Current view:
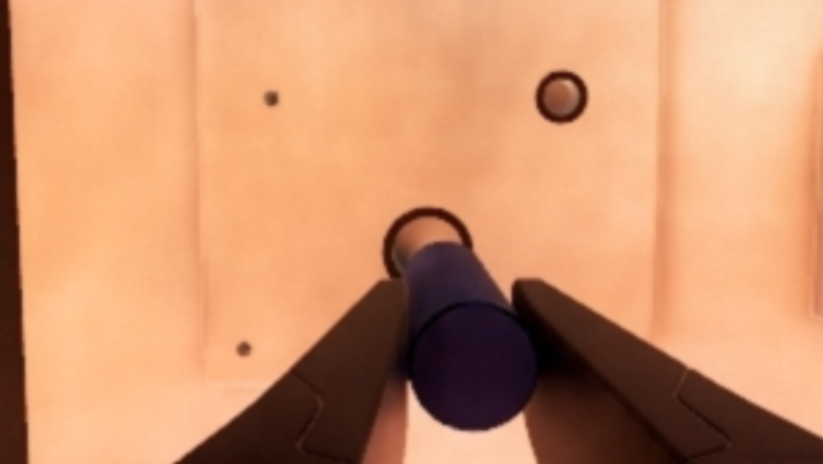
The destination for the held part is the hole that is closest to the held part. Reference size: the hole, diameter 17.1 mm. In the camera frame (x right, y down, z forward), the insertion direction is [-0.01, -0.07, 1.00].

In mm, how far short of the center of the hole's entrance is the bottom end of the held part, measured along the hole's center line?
Hard to tell from nearly end-on: probably 22 to 41 mm. A look from the side would help.
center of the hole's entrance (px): [428, 252]
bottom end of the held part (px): [444, 282]
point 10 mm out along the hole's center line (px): [429, 262]
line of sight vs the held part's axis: 13°
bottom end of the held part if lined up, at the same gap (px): [436, 296]
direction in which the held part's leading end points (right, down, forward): [-0.02, 0.00, 1.00]
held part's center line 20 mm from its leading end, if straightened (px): [452, 318]
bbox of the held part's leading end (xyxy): [402, 240, 486, 325]

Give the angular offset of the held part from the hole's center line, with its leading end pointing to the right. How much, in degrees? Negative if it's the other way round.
0
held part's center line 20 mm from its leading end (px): [453, 309]

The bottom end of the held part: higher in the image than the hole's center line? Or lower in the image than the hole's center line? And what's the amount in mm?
higher, 2.7 mm
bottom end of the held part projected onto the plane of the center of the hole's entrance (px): [434, 241]

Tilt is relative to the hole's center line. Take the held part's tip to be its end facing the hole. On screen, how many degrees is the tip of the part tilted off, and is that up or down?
4°, down

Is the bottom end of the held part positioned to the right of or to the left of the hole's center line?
right

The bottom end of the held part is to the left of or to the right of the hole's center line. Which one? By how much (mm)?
right, 1.6 mm
